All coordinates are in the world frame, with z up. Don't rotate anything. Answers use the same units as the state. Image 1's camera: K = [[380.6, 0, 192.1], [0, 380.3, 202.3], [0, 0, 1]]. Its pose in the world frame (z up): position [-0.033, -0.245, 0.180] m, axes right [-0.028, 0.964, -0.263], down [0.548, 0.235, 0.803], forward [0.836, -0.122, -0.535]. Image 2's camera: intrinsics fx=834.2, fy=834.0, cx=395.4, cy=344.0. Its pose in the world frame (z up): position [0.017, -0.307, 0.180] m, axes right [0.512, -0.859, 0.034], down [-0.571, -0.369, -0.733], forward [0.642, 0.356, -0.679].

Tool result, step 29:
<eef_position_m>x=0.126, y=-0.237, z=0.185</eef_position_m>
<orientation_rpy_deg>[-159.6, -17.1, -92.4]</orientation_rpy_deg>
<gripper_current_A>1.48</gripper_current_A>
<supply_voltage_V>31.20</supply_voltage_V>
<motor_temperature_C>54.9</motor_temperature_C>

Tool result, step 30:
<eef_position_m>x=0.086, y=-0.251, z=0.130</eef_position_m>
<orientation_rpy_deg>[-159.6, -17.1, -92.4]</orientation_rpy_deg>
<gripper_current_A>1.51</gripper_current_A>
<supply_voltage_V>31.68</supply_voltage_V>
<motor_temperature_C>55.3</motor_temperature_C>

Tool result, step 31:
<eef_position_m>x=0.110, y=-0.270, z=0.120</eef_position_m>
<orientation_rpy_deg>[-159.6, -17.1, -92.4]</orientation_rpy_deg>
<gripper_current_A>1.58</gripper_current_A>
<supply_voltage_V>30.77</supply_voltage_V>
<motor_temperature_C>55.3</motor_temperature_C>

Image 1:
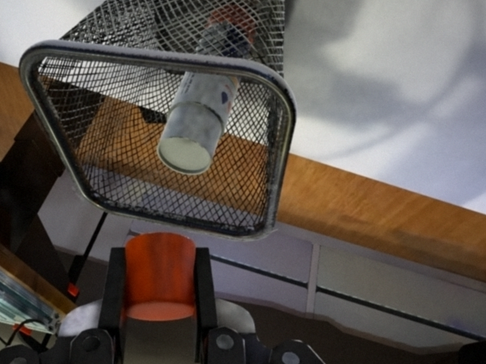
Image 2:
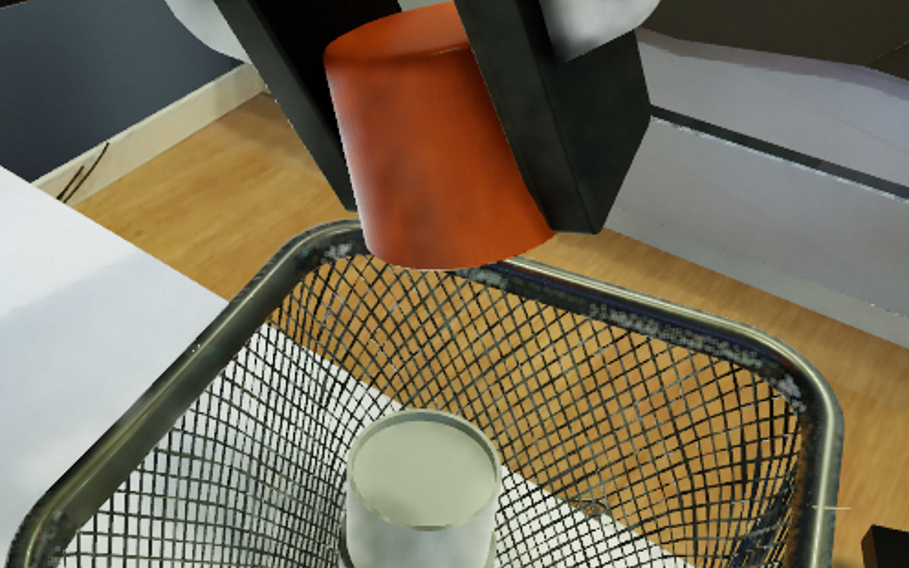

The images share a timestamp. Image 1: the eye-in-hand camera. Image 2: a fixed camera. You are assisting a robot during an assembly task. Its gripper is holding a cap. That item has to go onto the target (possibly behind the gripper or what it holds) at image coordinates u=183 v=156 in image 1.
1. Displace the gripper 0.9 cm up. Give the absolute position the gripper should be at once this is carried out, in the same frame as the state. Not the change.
x=0.110, y=-0.270, z=0.129
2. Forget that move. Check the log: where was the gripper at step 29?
x=0.126, y=-0.237, z=0.185
